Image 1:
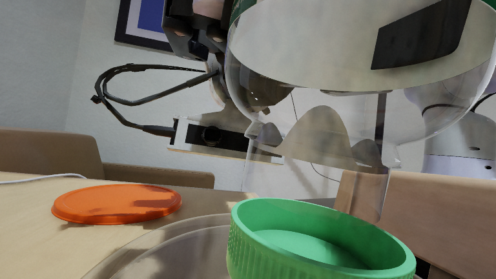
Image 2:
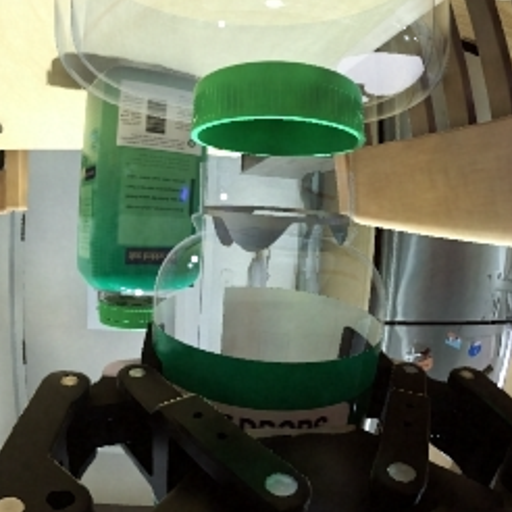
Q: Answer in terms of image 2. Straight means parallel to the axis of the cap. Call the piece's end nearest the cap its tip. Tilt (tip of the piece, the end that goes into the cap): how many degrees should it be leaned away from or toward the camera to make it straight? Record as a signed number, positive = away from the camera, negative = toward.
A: 6°
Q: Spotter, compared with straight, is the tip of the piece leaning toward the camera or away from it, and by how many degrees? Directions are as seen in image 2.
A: Toward the camera, 6°
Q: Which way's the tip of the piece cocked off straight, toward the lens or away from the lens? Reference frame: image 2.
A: Toward
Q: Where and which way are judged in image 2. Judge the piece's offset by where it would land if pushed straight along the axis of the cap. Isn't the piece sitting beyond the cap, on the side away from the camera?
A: No
